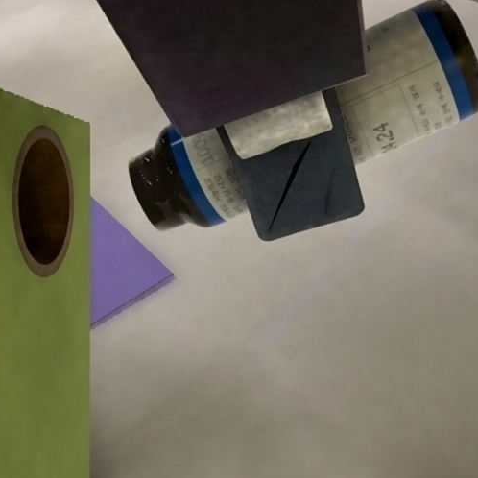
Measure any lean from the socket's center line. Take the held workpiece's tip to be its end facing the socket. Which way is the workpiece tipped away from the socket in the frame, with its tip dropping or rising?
dropping

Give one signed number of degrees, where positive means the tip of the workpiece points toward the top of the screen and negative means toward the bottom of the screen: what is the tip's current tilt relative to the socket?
-23

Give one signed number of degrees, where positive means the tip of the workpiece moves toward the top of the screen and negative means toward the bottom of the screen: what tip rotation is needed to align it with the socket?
23

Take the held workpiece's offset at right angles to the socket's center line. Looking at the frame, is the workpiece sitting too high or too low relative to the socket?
Too high

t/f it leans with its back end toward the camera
true

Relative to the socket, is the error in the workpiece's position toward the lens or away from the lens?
Away from the lens
